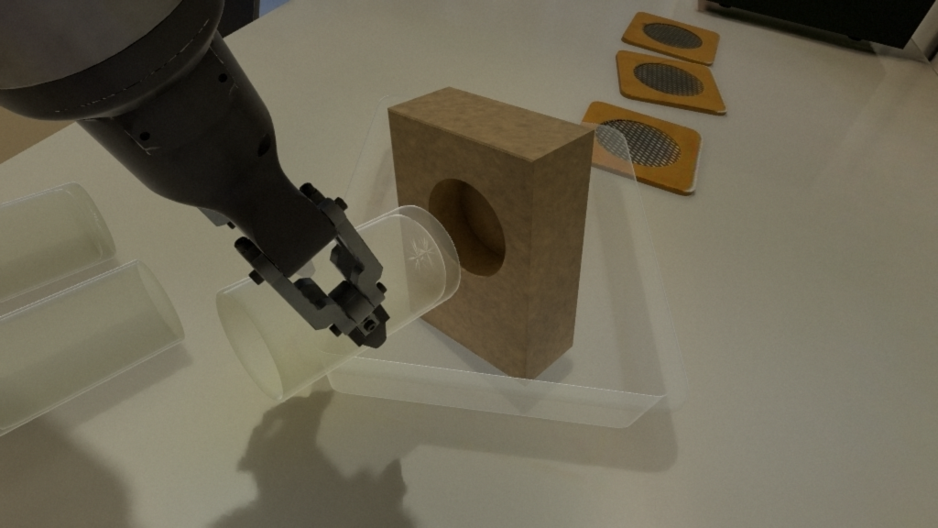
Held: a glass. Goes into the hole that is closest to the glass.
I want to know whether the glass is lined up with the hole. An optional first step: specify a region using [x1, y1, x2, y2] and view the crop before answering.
[160, 50, 590, 480]
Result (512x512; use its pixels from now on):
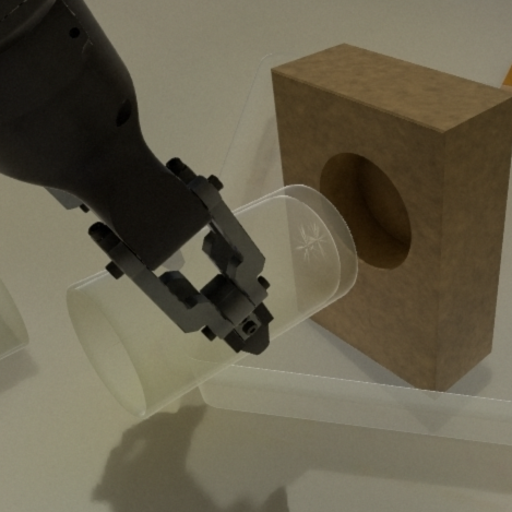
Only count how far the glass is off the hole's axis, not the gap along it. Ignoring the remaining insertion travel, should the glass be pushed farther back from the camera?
No.
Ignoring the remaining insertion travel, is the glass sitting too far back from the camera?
Yes.
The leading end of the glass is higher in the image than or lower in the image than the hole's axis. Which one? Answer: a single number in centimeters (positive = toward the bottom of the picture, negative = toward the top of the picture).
+0.04
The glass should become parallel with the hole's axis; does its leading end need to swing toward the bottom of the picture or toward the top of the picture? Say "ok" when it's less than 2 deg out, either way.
ok
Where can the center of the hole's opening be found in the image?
[363, 213]
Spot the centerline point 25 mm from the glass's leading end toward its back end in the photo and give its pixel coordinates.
[280, 259]
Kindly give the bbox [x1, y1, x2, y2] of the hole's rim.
[319, 152, 411, 270]
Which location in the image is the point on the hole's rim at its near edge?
[399, 192]
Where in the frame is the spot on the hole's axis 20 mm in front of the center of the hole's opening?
[335, 228]
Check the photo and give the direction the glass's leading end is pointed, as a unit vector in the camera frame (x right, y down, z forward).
[0.70, -0.41, 0.58]
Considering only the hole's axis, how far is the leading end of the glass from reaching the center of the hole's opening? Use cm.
2.49 cm
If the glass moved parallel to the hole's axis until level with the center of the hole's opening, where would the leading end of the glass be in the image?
[353, 219]
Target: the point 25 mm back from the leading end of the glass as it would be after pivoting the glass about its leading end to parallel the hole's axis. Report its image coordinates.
[281, 260]
